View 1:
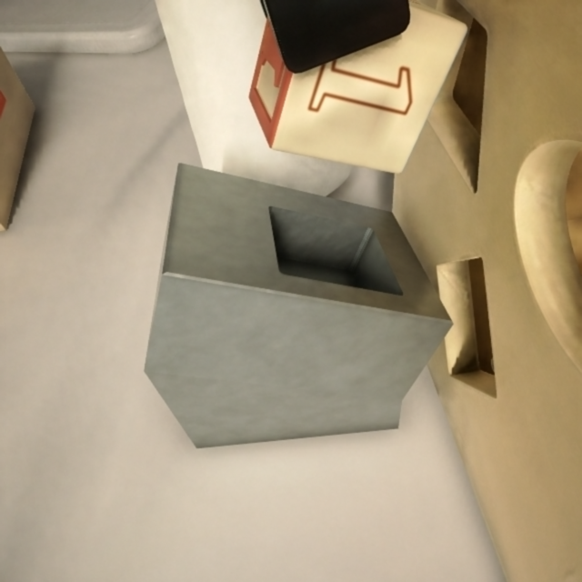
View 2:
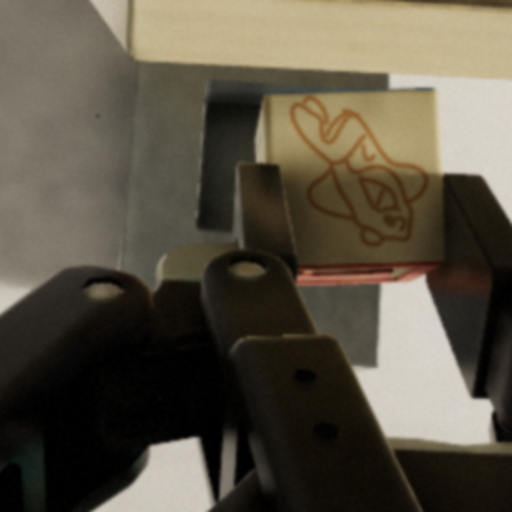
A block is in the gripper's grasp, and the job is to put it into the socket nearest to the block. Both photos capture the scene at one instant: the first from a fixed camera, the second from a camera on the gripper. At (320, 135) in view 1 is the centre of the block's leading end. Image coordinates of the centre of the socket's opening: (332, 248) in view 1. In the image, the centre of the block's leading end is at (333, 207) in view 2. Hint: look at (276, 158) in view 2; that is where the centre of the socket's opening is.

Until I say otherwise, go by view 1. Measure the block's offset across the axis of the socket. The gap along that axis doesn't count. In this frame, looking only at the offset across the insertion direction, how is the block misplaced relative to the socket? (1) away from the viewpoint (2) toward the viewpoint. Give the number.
2
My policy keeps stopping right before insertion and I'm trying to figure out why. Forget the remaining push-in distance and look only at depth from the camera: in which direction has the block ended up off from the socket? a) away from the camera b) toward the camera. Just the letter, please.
b
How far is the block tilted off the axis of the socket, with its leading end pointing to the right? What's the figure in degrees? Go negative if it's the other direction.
1.3
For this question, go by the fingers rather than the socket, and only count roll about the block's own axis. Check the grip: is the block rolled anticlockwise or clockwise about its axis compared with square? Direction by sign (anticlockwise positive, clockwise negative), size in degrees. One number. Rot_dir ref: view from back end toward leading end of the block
3.6
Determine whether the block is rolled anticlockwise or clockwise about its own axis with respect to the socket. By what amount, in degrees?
Anticlockwise, 5.4 degrees
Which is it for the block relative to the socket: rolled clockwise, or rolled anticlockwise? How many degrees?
Anticlockwise, 5.4 degrees
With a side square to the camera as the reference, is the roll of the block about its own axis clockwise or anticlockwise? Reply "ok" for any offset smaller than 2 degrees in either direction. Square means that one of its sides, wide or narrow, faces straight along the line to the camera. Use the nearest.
Anticlockwise
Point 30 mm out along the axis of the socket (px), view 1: (372, 153)
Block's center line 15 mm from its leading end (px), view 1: (342, 67)
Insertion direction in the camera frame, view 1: [-0.30, 0.76, 0.57]
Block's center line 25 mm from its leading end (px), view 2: (350, 183)
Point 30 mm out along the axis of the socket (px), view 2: (287, 123)
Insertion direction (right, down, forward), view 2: [-0.01, 0.16, 0.99]
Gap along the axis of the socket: 34 mm
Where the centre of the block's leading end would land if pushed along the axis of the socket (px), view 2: (314, 235)
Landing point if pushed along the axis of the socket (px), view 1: (278, 256)
